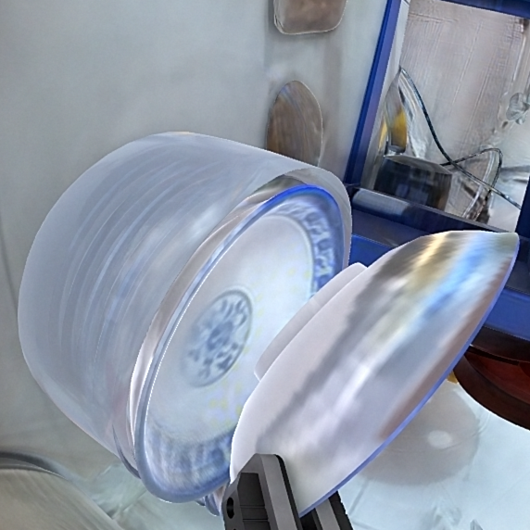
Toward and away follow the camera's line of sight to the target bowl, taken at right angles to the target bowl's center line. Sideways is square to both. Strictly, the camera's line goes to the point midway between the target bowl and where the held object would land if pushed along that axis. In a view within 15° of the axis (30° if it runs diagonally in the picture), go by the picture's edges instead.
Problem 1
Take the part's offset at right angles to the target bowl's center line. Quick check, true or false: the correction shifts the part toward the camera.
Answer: False
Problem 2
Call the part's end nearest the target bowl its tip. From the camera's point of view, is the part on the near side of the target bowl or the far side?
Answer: The near side.
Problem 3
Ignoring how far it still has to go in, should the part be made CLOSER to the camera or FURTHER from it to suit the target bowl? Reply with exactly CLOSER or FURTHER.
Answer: FURTHER
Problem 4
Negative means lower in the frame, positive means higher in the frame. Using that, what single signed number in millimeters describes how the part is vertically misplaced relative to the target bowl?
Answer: +25.1 mm
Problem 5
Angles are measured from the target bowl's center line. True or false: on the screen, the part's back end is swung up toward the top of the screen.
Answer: False
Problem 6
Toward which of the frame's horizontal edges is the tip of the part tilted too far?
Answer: Toward the top edge
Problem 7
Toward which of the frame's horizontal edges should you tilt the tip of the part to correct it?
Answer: Toward the bottom edge
